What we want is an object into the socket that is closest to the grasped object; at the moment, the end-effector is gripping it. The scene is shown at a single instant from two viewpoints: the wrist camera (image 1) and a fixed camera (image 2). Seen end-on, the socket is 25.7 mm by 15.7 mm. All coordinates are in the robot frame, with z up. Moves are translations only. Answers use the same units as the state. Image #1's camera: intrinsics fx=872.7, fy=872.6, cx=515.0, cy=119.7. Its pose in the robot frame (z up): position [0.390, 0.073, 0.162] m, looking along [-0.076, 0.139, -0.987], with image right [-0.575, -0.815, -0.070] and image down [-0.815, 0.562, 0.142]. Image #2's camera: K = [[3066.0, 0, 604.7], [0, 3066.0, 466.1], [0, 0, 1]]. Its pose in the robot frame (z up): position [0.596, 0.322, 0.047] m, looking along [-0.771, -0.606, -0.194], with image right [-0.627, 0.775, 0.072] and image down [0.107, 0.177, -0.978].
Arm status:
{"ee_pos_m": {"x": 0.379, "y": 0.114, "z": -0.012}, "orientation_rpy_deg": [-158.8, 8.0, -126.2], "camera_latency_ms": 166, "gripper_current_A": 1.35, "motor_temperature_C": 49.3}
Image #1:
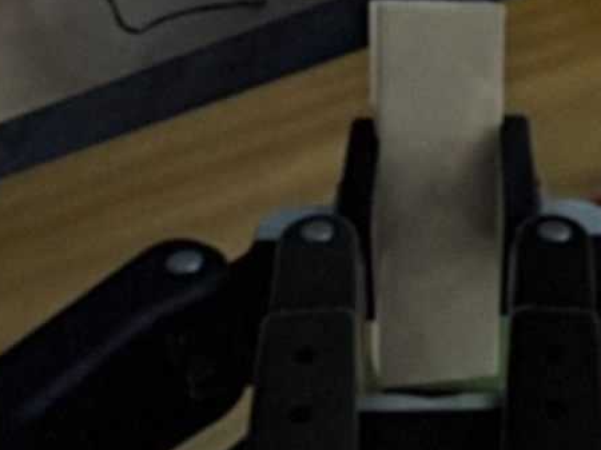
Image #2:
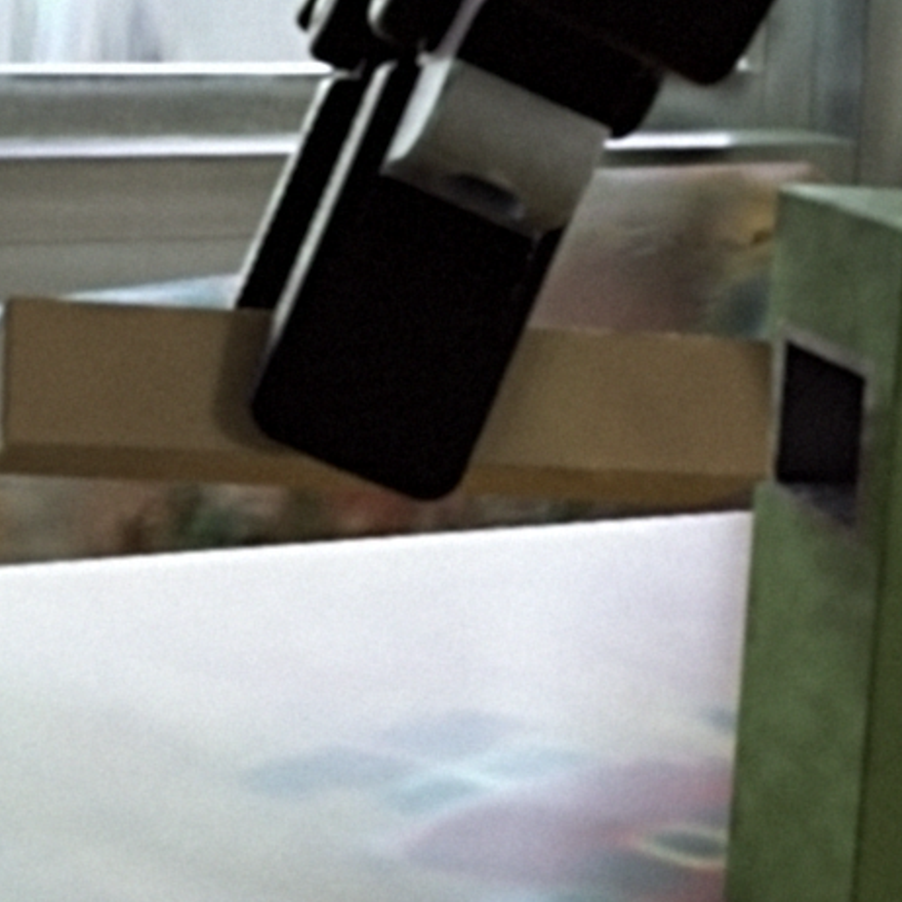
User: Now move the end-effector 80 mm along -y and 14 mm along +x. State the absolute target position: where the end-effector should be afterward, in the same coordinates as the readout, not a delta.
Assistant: {"x": 0.393, "y": 0.034, "z": -0.012}
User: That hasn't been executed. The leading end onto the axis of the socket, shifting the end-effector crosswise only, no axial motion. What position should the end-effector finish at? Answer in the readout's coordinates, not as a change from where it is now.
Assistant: {"x": 0.379, "y": 0.114, "z": -0.012}
